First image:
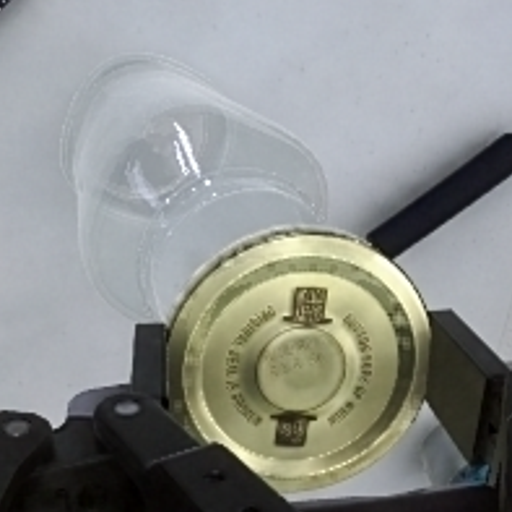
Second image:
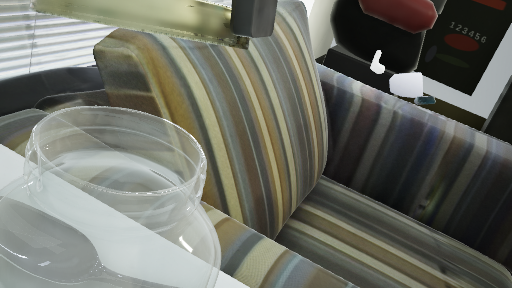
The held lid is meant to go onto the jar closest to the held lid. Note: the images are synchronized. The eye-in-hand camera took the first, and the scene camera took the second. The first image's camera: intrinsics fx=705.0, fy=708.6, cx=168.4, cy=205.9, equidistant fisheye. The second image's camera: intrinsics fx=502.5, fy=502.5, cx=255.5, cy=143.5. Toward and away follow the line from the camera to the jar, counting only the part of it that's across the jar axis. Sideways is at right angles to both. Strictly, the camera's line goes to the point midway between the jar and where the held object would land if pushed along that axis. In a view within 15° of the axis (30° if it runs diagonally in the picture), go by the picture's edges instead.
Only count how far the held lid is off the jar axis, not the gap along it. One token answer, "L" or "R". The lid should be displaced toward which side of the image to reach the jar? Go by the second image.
R
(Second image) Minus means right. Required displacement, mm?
-0.8 mm
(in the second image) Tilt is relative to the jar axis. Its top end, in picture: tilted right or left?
left
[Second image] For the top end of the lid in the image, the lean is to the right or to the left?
left
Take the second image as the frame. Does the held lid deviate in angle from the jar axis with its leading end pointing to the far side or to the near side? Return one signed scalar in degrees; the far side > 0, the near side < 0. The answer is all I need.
-17
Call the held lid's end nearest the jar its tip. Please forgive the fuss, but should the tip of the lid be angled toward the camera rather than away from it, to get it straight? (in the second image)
No
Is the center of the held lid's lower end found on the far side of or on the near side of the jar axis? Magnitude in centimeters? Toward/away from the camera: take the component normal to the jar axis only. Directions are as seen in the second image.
0.06 cm to the far side
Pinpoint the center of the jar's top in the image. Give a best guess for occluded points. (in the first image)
x=246, y=282
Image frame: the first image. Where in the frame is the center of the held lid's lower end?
x=294, y=356
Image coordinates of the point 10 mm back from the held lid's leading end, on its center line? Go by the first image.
x=302, y=371
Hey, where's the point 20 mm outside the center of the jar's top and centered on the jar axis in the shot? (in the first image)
x=269, y=315
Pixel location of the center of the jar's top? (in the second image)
x=124, y=144
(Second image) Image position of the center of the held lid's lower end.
x=144, y=31
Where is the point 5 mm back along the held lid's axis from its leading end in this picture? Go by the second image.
x=146, y=14
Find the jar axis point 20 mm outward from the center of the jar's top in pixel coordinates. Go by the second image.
x=134, y=92
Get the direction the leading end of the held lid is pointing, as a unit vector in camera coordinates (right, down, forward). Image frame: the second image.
[-0.17, 0.97, 0.18]
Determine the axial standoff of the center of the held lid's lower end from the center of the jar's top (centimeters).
4.06
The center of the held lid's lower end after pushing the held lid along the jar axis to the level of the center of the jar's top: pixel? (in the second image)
x=122, y=143
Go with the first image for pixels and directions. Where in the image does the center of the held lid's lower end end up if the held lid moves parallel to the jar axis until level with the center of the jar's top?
x=243, y=282
